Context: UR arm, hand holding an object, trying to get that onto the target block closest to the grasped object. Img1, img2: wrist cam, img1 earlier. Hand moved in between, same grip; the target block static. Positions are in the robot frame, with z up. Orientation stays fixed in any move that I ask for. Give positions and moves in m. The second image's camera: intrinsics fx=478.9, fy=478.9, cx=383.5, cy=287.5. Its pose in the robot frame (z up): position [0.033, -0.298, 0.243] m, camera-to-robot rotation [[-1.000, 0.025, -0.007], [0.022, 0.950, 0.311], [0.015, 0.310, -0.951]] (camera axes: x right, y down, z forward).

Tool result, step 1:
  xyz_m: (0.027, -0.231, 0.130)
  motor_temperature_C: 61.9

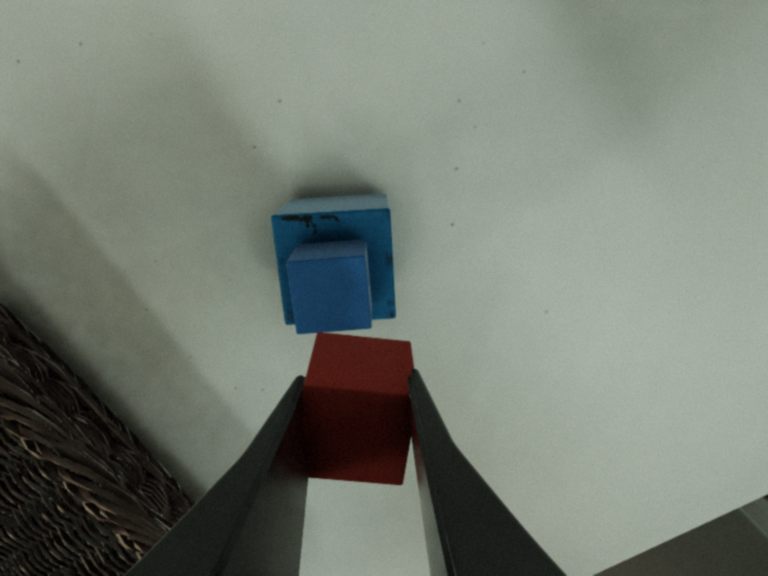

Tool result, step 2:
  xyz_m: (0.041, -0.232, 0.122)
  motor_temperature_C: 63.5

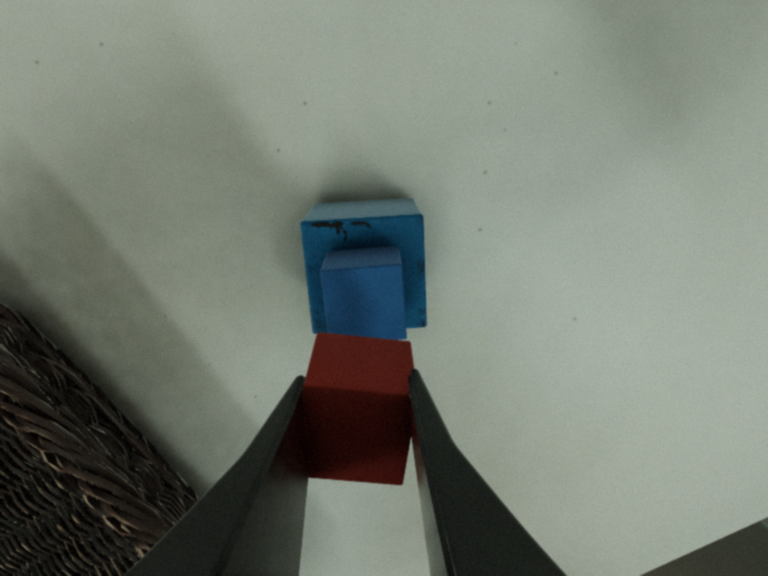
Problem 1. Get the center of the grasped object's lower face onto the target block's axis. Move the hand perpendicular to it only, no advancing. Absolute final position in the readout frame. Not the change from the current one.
(0.040, -0.244, 0.122)

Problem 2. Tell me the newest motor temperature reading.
63.5 C
